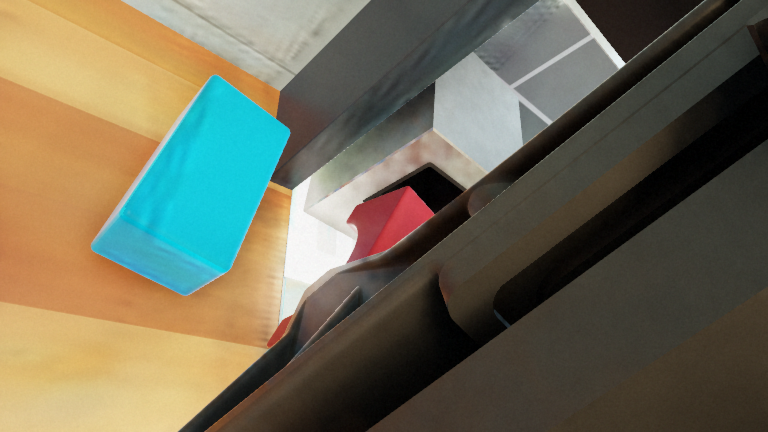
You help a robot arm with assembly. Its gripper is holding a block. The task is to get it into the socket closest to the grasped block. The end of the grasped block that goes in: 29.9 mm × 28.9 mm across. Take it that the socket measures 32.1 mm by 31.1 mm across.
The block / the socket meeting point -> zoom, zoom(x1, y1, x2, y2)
zoom(280, 30, 590, 340)
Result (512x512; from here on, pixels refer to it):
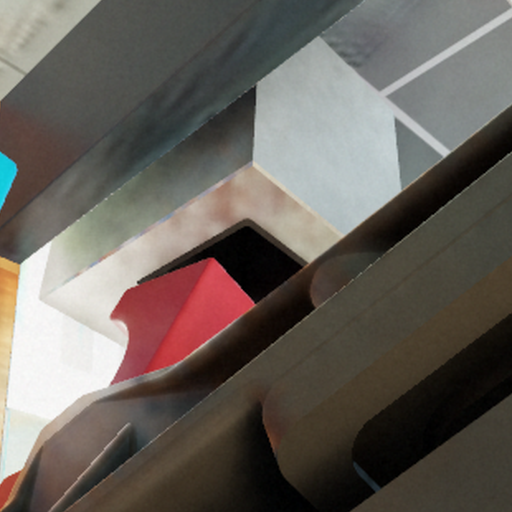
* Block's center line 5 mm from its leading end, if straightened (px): (209, 339)
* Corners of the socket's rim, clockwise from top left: (145, 283), (247, 224), (343, 297), (240, 342)
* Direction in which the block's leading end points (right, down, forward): [0.41, -0.71, 0.57]
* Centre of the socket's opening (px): (243, 290)
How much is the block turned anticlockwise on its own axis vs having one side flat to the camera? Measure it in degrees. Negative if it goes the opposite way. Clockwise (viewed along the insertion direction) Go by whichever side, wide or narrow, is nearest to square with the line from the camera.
-30
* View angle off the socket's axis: 54°
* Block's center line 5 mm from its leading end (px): (202, 336)
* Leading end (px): (211, 319)
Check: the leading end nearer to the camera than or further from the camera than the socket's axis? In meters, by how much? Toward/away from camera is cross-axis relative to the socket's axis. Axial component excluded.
Nearer, 0.002 m
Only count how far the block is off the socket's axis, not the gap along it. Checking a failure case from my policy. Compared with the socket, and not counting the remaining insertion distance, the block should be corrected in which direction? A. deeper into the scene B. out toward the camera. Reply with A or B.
A
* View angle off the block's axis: 55°
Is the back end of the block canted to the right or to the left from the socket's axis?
Left
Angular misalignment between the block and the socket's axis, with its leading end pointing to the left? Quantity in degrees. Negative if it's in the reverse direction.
-19
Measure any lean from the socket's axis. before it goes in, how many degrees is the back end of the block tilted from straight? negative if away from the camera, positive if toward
+4°
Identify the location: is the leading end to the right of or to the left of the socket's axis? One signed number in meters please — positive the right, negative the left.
-0.007
